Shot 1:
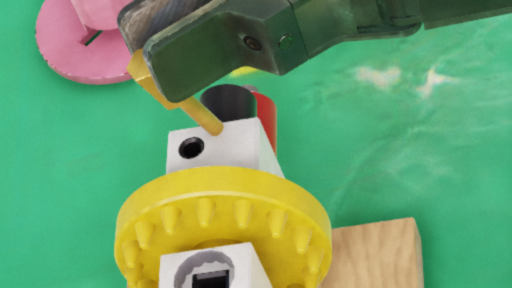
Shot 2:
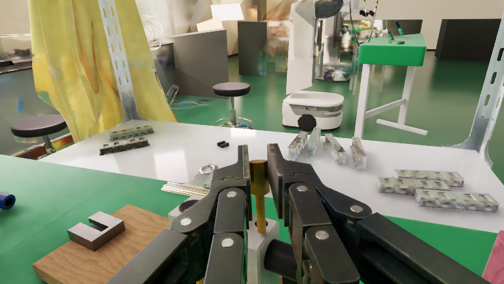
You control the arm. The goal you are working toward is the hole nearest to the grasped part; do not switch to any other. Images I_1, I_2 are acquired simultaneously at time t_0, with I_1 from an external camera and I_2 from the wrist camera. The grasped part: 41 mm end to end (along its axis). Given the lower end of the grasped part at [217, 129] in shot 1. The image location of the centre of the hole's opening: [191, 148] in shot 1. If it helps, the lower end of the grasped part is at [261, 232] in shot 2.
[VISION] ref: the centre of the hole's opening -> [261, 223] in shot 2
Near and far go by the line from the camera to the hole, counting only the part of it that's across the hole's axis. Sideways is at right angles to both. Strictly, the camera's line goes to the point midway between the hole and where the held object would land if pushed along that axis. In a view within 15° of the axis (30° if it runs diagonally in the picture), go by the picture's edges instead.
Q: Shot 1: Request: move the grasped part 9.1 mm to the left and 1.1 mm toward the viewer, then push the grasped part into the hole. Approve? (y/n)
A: No. Swing the grasped part's top 15° to the right and 3° away from the viewer, pivoting on its bottom. Then make that move, and slide it straight in.

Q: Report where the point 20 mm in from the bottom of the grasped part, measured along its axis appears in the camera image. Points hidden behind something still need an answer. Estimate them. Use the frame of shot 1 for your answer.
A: [182, 98]

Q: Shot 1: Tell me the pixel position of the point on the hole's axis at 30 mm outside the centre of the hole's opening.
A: [158, 82]

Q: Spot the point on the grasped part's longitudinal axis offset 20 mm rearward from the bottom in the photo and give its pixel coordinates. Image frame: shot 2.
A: [260, 198]

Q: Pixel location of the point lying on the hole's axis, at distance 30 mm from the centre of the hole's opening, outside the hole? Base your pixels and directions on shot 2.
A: [260, 179]

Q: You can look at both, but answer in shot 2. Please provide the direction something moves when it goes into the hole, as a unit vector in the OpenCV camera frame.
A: [0.03, 0.93, 0.37]

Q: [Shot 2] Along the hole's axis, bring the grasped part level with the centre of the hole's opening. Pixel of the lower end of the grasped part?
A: [261, 233]

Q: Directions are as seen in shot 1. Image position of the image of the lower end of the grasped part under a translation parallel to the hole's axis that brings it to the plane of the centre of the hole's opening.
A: [218, 131]

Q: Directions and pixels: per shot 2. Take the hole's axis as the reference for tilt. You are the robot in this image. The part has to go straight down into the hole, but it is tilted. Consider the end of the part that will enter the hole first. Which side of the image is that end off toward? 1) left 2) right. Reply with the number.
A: 2
